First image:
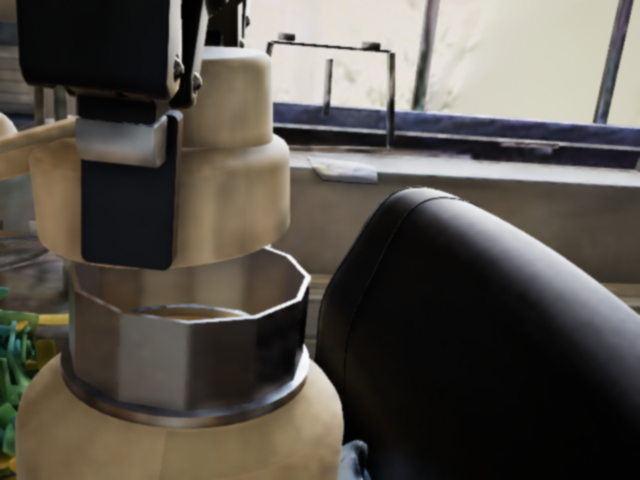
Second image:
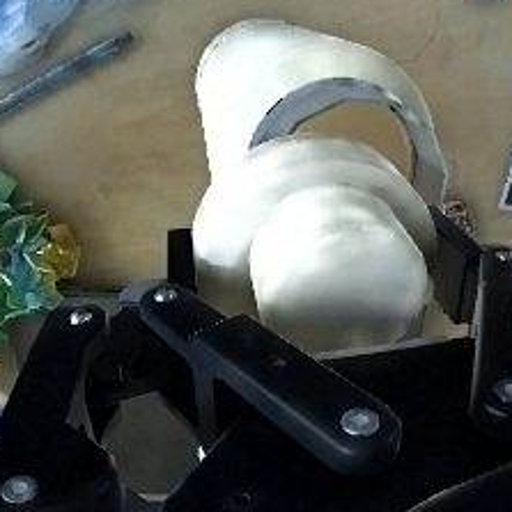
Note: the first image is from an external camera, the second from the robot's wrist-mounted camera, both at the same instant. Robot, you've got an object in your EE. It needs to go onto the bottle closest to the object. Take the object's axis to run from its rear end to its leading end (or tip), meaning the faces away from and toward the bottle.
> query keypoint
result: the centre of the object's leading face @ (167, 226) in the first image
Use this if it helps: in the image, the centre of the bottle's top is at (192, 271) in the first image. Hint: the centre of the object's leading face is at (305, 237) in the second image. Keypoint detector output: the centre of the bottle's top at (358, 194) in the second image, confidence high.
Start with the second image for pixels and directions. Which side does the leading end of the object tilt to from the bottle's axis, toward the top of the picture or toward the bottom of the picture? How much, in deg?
5° up
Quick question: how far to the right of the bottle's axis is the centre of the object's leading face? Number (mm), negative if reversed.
-18.0
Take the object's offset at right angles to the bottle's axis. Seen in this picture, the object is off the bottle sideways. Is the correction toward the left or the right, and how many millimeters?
Toward the right, 18.0 mm
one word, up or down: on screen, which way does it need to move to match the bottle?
up
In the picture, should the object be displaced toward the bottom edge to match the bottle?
No
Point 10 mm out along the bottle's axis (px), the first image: (193, 236)
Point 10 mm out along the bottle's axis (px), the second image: (368, 206)
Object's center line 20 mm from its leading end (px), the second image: (319, 273)
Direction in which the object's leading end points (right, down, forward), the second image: [-0.04, -0.45, 0.89]
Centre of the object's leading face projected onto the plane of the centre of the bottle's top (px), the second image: (301, 230)
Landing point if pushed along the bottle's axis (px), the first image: (166, 244)
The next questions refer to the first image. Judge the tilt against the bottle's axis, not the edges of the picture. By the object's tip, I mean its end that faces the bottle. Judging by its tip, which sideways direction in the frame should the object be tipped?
Left
